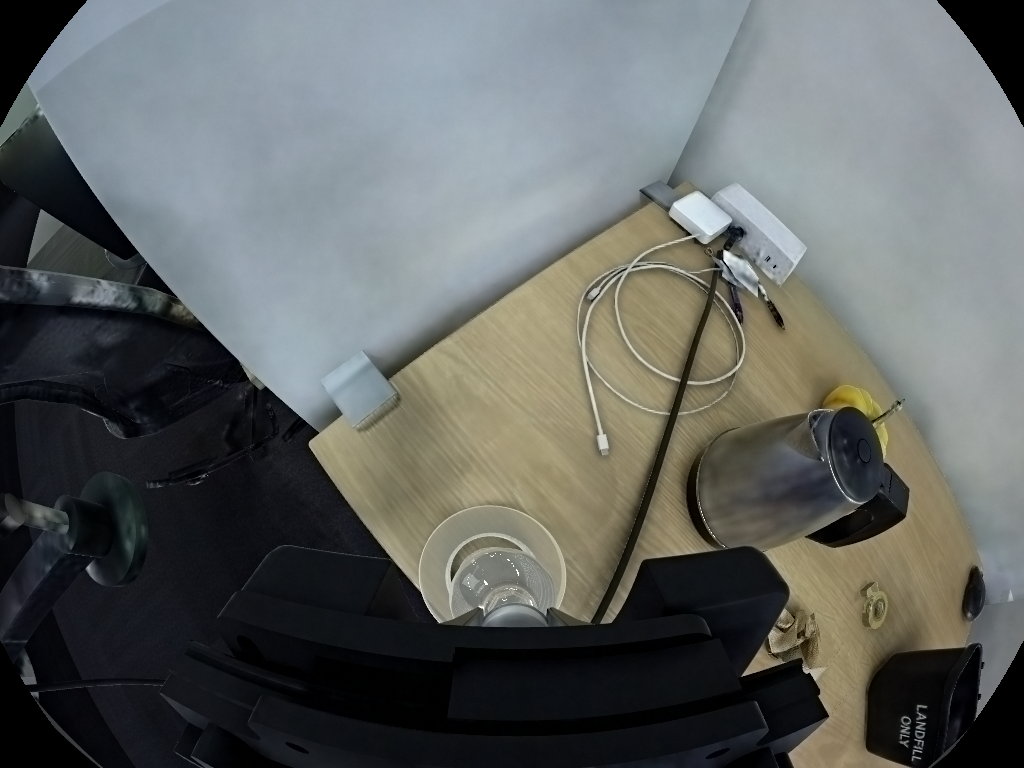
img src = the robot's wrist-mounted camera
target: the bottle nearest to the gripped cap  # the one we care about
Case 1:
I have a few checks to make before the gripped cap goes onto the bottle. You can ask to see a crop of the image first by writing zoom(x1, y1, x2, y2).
zoom(450, 580, 570, 700)
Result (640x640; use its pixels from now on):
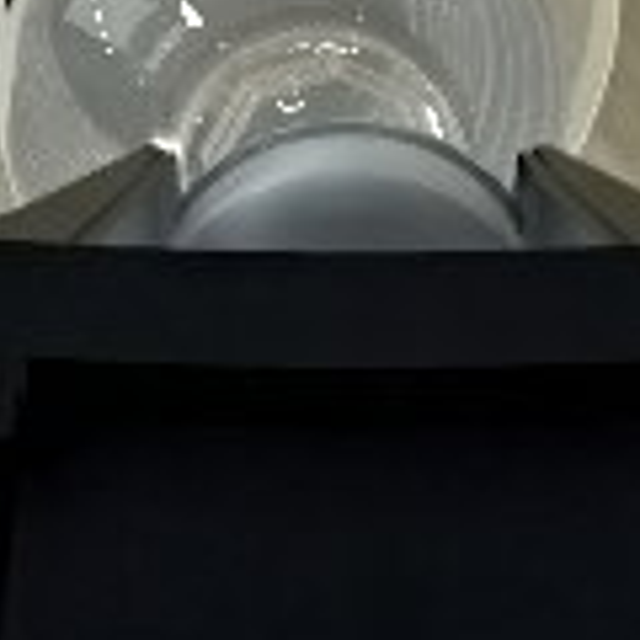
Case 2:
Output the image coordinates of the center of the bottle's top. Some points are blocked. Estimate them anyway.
[328, 178]
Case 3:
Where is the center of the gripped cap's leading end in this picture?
[346, 299]
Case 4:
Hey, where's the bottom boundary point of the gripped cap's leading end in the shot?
[346, 472]
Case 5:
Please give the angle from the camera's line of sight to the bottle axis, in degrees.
11
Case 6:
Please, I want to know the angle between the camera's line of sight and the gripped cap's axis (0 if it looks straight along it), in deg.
19
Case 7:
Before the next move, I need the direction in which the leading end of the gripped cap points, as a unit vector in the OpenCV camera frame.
[0.01, 0.31, 0.95]
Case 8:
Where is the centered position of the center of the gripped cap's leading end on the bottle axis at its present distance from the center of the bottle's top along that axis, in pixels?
[374, 256]
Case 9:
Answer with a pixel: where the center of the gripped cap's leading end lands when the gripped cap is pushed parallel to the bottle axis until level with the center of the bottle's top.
[305, 214]
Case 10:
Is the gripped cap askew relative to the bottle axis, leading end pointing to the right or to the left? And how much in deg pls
6° right
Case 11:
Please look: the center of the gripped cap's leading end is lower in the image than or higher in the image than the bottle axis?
Lower
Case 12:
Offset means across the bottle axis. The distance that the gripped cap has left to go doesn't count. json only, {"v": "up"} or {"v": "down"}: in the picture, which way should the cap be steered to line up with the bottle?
{"v": "up"}
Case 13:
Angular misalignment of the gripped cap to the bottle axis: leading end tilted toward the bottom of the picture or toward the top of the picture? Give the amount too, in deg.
5° up
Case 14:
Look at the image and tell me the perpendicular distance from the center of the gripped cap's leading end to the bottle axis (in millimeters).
4
